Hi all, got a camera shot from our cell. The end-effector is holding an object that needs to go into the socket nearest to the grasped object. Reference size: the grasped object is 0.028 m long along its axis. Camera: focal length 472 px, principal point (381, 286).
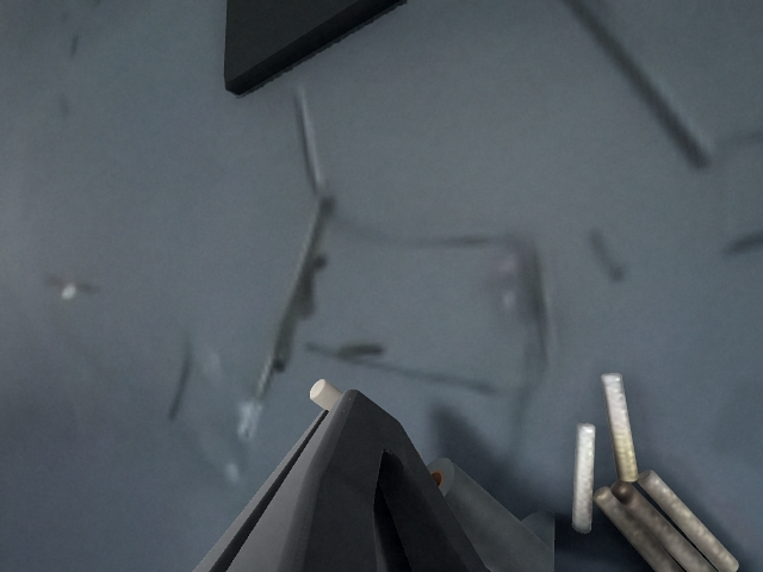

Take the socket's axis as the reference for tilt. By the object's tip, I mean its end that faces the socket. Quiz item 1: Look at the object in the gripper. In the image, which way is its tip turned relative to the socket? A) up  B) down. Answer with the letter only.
A
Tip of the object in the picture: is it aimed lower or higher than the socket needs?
higher
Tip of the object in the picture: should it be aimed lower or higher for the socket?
lower
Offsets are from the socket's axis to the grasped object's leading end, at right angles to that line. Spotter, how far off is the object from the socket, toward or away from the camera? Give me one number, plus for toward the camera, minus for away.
+9.4 mm
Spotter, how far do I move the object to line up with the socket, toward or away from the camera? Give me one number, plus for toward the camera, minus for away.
-9.4 mm
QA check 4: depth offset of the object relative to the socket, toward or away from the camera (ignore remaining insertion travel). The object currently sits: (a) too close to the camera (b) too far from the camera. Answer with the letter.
a
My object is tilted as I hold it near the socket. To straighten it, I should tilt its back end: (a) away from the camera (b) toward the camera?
a
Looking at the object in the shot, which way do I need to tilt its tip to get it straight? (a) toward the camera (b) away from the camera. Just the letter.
a
